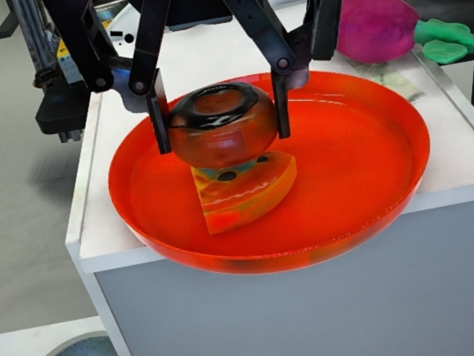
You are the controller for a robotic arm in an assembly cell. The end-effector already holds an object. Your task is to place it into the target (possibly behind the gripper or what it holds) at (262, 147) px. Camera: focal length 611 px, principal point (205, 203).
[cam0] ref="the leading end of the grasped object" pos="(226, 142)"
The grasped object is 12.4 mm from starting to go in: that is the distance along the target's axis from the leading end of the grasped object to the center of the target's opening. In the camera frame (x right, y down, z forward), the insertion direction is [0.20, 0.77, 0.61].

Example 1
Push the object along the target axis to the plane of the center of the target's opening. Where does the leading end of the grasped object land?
(230, 160)
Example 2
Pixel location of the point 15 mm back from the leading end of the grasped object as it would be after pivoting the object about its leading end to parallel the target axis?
(221, 120)
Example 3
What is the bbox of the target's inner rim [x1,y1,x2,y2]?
[113, 71, 426, 256]
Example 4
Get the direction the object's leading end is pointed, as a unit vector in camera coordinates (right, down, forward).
[0.19, 0.79, 0.59]
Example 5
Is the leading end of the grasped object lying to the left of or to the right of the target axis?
Left
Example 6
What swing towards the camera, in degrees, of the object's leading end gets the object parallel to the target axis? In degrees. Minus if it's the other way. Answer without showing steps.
-2
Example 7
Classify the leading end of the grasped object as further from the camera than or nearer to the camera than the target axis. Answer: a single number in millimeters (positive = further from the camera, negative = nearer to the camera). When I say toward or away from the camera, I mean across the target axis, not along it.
-8
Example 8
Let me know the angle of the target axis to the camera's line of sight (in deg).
56
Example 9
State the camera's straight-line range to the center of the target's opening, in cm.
35.6 cm
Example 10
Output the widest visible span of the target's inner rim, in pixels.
316
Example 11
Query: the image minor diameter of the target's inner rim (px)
179
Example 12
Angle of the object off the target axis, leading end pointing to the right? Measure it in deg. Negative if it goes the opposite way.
-1
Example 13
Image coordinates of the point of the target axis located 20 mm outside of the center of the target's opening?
(257, 117)
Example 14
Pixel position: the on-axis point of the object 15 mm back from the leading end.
(221, 119)
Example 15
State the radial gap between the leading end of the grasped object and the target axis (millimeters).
21
